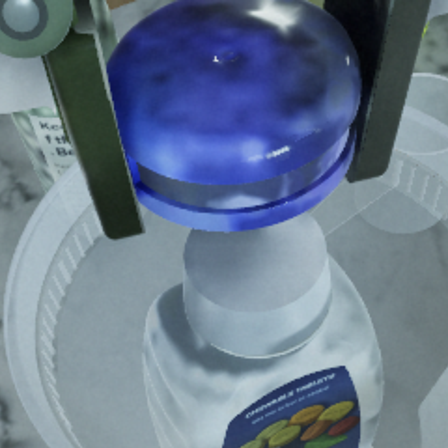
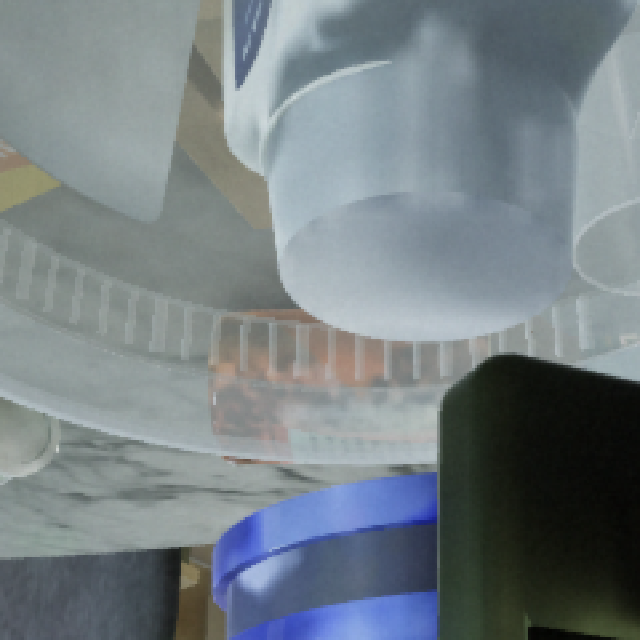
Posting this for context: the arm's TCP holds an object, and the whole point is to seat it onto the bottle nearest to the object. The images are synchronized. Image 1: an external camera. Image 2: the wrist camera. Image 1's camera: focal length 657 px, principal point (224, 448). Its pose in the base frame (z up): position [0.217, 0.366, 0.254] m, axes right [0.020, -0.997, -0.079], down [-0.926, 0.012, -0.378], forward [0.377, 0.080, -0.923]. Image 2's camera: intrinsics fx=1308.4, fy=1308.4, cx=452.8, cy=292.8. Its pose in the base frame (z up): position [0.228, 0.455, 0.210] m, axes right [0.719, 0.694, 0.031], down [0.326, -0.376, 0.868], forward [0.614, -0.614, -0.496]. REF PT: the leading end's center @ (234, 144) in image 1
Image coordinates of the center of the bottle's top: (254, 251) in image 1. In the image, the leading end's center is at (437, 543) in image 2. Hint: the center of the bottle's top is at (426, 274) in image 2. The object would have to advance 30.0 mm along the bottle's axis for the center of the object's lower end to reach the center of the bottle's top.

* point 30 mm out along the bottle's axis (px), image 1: (247, 136)
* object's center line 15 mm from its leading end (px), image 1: (228, 58)
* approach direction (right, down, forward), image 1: [0.08, 0.38, 0.92]
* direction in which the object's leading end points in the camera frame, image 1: [0.08, 0.44, 0.89]
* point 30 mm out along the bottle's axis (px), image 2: (433, 553)
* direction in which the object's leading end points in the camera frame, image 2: [-0.08, -0.89, 0.45]
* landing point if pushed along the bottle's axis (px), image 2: (429, 260)
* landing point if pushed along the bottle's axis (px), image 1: (243, 257)
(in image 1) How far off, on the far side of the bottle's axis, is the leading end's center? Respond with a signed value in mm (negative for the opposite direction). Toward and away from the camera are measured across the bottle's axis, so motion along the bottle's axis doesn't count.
-1.5
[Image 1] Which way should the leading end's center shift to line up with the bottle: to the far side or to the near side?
far side
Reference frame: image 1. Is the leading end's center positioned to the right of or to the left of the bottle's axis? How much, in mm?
left, 2.3 mm
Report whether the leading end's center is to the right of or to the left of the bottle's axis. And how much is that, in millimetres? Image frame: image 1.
left, 2.3 mm
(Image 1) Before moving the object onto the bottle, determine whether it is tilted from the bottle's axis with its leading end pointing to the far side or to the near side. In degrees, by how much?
near side, 4 deg
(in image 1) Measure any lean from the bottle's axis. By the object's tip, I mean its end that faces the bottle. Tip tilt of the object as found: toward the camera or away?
As found, the tip is tilted 4° toward the camera.
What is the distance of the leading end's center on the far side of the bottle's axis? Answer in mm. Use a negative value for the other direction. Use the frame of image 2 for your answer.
-2.7
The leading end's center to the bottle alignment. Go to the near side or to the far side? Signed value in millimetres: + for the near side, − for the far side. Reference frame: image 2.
-2.7
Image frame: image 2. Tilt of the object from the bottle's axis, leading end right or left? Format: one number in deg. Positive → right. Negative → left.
-3
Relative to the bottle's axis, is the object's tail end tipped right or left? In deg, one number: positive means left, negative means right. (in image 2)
-3
